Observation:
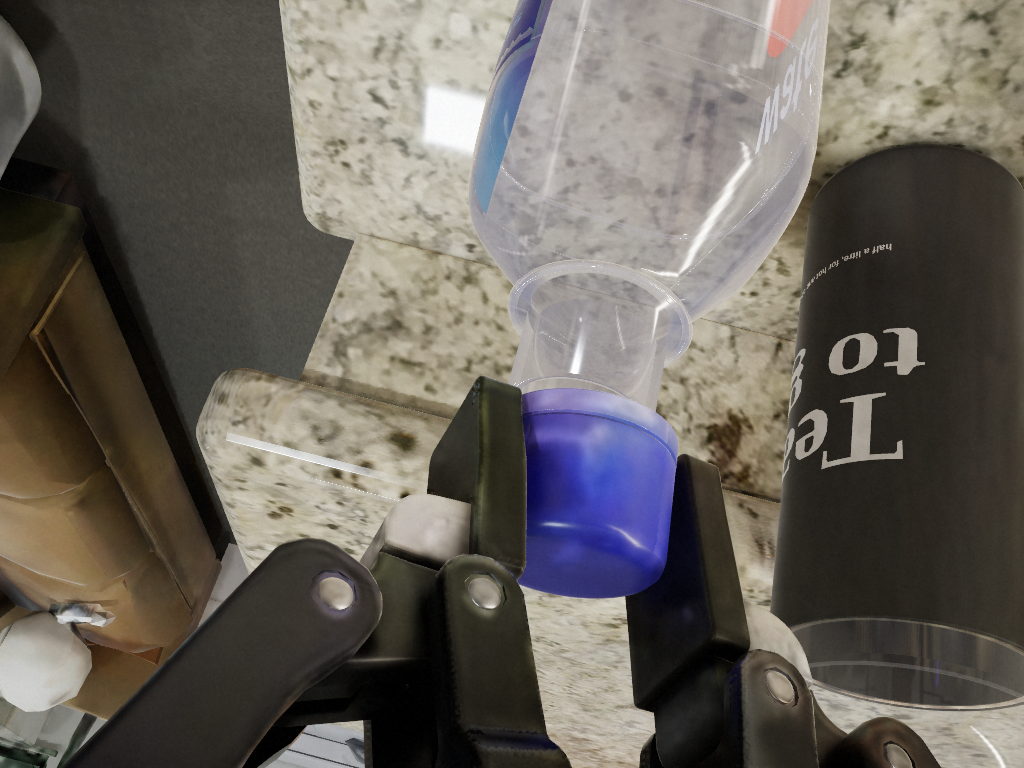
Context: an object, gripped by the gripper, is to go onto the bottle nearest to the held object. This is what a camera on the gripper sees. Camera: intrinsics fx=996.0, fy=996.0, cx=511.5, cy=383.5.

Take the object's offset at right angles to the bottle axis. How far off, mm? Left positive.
-2 mm
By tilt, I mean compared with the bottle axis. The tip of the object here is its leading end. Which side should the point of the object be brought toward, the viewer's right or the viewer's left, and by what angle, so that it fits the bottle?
The viewer's right, 4°
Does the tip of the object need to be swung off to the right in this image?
Yes.
